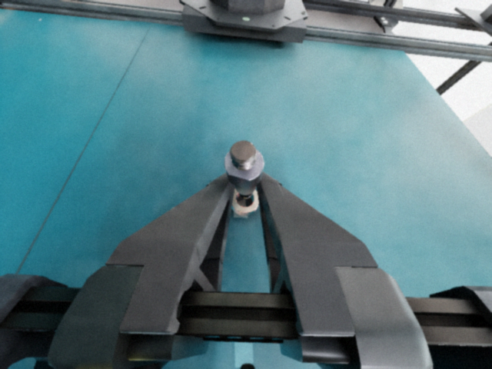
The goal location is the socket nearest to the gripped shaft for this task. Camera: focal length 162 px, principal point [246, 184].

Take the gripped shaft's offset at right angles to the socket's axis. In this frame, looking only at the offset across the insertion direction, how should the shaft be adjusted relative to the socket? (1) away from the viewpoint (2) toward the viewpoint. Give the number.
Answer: 2
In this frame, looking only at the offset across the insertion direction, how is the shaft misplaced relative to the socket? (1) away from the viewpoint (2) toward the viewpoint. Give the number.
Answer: 1
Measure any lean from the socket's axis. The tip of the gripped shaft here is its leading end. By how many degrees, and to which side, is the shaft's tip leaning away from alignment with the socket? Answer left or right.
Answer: 4 degrees, right
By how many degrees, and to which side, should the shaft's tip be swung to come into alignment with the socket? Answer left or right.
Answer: 4 degrees, left
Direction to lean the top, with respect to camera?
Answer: Away from the camera.
